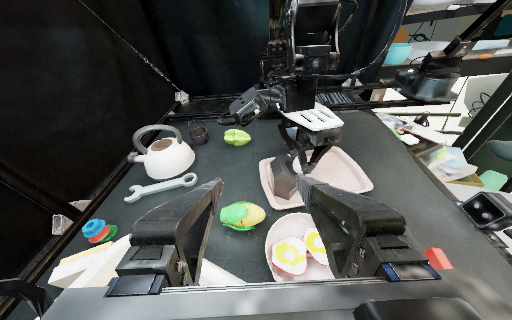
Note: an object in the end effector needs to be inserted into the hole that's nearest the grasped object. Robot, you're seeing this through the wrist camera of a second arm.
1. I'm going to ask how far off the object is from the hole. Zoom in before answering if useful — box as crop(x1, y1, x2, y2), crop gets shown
crop(250, 130, 350, 230)
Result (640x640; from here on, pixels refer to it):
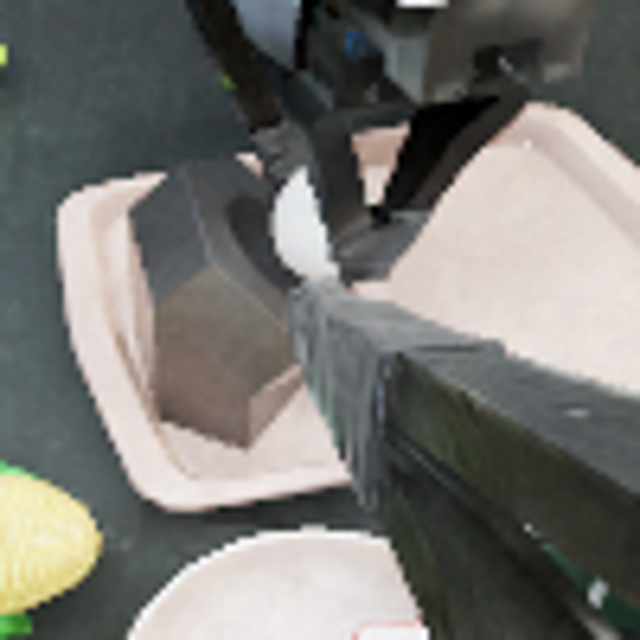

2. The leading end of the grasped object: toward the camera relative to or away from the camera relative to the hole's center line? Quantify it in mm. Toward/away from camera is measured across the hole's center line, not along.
Can't tell exactly from this view: probably between 14 mm toward and 7 mm away. I'd look again from closer, or from another side.

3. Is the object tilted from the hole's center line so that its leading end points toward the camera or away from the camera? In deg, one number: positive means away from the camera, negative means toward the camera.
-12

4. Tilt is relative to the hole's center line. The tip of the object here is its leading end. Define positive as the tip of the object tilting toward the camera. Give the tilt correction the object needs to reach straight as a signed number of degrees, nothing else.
-12

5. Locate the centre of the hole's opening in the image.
(274,246)

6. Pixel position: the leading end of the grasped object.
(284,261)

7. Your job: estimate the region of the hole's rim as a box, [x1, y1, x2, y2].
[226, 194, 320, 301]

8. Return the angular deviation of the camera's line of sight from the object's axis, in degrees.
78

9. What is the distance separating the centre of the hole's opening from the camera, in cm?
35.5 cm

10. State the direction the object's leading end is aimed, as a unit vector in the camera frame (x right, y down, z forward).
[-0.71, 0.62, 0.33]

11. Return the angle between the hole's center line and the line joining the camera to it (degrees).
66

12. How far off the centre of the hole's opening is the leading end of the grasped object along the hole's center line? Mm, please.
4 mm

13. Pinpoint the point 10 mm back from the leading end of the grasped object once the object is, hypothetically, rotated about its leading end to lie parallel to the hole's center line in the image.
(309,242)

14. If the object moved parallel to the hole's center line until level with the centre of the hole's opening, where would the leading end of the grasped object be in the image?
(275,268)
